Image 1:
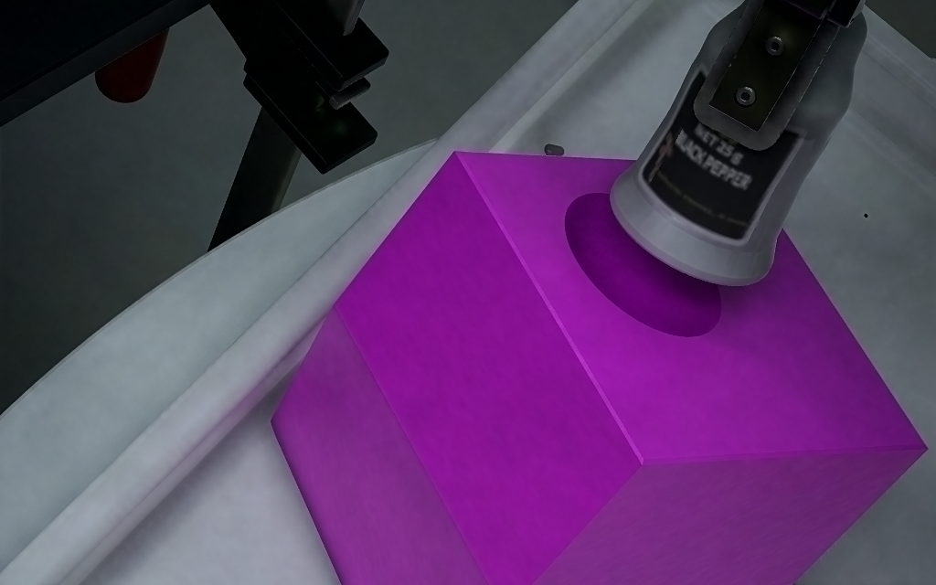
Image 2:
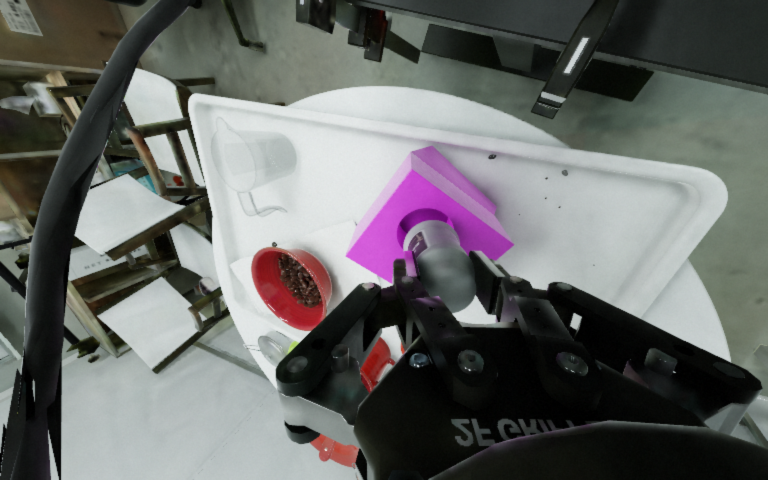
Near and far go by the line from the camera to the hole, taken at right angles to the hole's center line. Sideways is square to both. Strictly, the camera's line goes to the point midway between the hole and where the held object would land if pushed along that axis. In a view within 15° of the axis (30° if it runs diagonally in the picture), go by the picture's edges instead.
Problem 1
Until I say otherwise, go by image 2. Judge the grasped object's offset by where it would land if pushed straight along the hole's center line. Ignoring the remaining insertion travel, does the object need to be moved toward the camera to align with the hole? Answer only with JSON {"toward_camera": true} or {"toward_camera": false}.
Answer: {"toward_camera": true}

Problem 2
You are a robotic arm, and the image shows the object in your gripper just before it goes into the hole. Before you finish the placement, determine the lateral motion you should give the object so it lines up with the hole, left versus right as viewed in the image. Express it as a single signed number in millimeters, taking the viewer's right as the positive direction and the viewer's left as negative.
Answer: -3 mm

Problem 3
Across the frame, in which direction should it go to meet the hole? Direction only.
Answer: left

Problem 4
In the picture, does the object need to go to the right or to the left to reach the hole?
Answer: It needs to go to the left.

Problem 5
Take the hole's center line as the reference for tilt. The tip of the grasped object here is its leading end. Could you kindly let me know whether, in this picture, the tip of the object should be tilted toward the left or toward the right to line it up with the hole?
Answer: The tip should be tilted toward the right.

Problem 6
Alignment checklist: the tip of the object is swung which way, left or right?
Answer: left

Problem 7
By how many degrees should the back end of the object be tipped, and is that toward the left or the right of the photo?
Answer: 5°, toward the left.

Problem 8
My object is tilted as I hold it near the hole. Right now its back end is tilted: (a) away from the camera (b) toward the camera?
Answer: b
